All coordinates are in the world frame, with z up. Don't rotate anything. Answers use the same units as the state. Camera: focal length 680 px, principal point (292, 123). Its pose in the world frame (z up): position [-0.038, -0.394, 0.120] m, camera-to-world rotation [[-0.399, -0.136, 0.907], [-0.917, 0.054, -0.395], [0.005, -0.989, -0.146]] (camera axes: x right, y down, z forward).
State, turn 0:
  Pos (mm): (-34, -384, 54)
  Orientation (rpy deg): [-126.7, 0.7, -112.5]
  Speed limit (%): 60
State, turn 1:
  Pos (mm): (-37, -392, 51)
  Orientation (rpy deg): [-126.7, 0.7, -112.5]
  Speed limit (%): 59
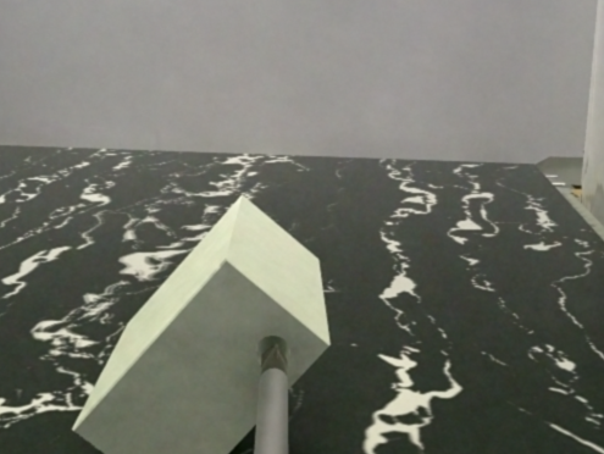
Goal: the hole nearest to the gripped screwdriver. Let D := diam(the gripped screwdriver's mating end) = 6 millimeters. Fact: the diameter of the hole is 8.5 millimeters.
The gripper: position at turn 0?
(-34, -384, 54)
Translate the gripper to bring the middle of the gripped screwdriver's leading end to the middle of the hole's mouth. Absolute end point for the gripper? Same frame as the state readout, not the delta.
(-35, -392, 49)
